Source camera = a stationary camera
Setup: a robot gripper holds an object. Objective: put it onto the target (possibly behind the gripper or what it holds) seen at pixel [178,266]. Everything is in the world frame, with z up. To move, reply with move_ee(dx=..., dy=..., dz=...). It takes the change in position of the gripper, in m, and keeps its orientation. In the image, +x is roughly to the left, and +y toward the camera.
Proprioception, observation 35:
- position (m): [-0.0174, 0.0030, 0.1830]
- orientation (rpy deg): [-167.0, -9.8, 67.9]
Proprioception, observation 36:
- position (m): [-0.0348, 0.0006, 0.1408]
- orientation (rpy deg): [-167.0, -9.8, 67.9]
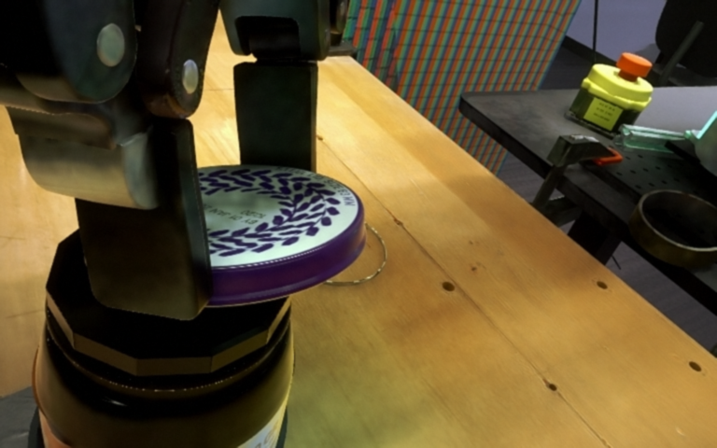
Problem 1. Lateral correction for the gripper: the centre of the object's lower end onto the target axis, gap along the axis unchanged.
move_ee(dx=0.0125, dy=0.0006, dz=0.0000)
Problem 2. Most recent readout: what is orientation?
[-167.0, -9.8, 67.9]
